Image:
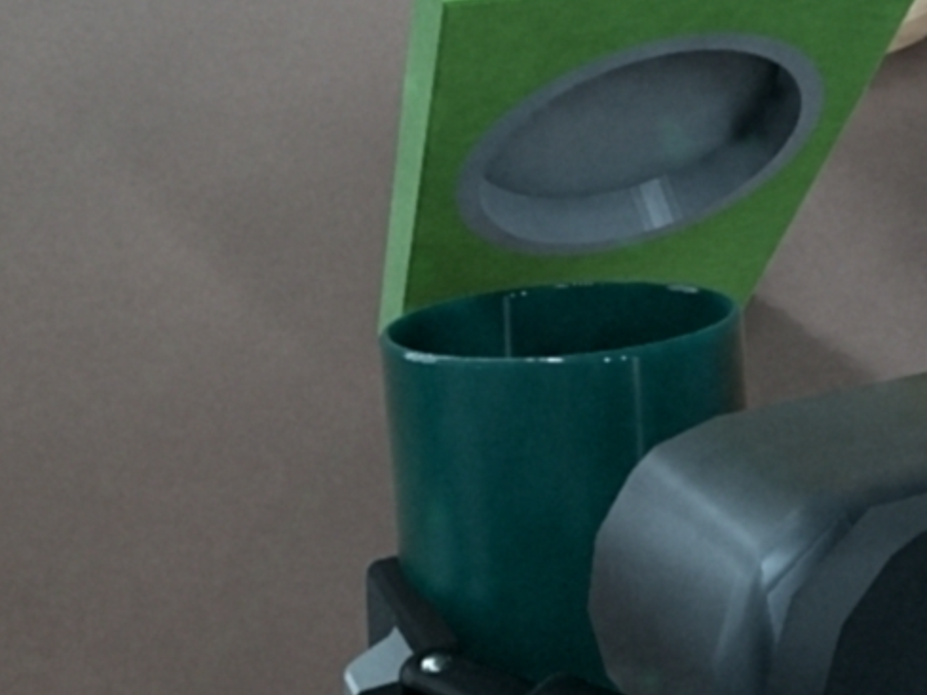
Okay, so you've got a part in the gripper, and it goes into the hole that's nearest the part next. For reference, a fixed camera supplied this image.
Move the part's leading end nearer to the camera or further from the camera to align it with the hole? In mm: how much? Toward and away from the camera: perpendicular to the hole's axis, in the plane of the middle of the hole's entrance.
16.9 mm further
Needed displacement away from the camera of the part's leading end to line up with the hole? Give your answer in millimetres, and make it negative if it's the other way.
+16.9
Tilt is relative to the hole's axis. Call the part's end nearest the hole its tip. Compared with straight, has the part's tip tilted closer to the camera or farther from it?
Closer to the camera.
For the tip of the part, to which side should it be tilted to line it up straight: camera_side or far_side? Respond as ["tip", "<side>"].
["tip", "far_side"]
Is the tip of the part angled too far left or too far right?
Too far right
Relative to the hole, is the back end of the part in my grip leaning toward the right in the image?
No
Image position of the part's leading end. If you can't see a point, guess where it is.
(560, 315)
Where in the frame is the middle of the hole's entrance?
(643, 154)
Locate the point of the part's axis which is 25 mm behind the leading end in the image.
(569, 441)
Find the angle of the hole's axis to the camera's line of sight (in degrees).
61
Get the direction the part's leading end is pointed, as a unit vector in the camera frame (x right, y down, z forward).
[-0.08, -1.00, 0.03]
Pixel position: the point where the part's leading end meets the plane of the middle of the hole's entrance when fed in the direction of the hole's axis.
(512, 159)
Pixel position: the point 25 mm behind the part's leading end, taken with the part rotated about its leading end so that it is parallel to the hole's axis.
(596, 434)
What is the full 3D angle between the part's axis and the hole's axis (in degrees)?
37
